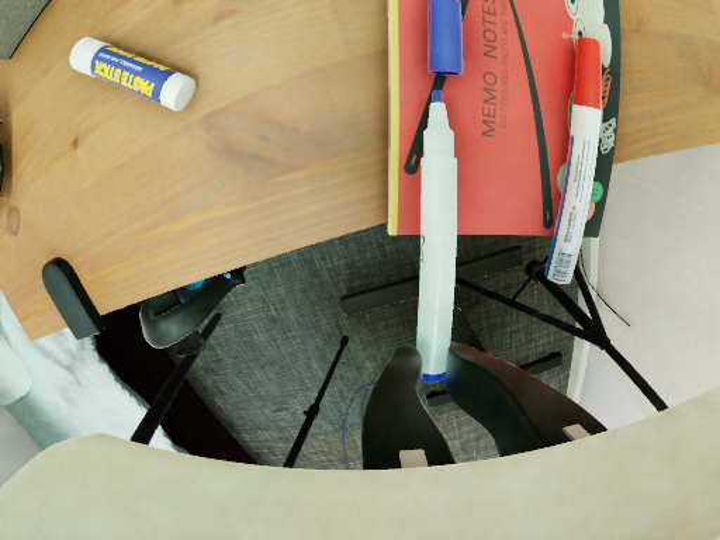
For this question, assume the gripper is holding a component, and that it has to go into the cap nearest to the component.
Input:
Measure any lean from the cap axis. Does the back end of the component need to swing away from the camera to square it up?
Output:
Yes

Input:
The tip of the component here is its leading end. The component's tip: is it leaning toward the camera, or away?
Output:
away

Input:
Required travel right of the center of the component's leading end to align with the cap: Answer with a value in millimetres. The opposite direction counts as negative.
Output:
+3.6

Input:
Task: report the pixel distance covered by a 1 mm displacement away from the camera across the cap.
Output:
0.3

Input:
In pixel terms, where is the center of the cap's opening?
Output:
[445, 73]

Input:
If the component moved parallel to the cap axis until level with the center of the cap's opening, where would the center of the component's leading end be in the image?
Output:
[437, 69]

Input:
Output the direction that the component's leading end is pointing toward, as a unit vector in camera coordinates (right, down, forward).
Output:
[-0.01, -0.98, -0.20]

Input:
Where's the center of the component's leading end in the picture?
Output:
[437, 90]

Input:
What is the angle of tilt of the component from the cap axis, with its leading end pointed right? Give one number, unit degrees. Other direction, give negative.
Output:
-3.0

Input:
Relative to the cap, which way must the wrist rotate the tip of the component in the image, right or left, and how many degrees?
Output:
Right, 3.0 degrees

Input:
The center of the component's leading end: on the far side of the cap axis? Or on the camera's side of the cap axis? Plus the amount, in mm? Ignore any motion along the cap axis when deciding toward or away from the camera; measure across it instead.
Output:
Hard to tell from this view: probably between 17.0 mm to the camera's side and 2.0 mm to the far side. A closer look or another angle would help.

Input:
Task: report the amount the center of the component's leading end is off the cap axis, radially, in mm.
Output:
9.1
